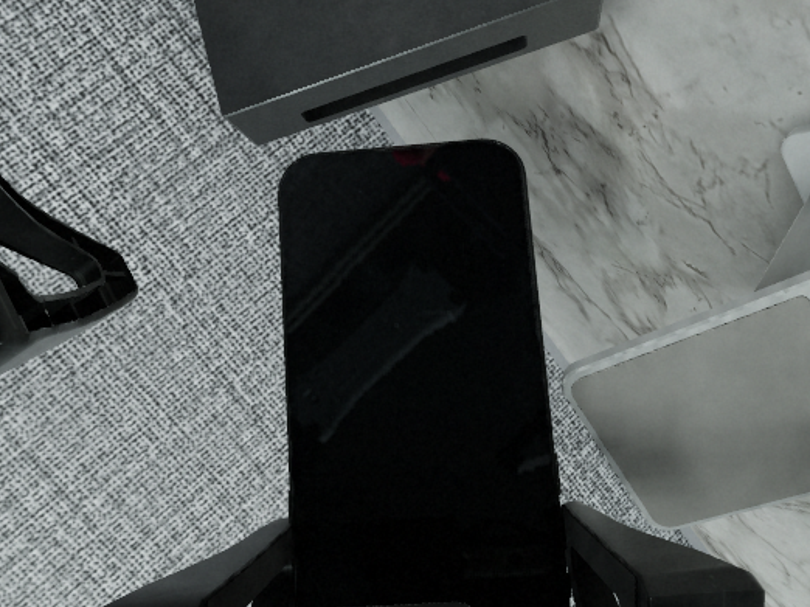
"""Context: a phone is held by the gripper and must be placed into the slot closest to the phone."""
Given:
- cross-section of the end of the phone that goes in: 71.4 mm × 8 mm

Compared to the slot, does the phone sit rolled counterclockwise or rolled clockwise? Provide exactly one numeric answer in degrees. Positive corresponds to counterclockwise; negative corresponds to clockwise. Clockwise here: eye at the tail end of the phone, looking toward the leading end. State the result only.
-8
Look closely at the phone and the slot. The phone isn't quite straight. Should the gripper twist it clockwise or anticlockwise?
anticlockwise
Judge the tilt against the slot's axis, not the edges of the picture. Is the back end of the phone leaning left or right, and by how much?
Left, 11°
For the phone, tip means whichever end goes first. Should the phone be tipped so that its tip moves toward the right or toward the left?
Its tip should move toward the left.
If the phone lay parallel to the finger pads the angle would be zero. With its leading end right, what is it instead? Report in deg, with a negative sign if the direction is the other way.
0
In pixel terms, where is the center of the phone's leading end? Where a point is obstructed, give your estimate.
[398, 149]
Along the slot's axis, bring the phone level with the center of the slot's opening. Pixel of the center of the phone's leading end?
[378, 78]
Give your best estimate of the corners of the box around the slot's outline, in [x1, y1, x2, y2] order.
[301, 36, 526, 121]
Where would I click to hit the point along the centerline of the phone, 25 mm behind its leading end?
[404, 231]
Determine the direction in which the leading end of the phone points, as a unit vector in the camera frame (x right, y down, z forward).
[-0.07, -0.98, 0.17]
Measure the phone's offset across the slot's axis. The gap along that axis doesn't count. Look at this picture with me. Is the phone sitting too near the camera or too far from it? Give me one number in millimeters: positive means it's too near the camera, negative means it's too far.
+8 mm
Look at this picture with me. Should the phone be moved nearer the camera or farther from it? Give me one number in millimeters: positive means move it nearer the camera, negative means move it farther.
-8 mm
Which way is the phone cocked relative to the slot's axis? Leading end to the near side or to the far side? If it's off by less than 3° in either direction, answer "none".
none
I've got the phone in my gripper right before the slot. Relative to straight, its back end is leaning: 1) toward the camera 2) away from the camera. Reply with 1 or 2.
1
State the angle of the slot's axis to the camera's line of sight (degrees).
64
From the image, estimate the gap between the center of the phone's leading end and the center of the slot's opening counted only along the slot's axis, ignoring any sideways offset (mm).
23
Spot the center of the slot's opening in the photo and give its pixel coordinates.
[412, 80]
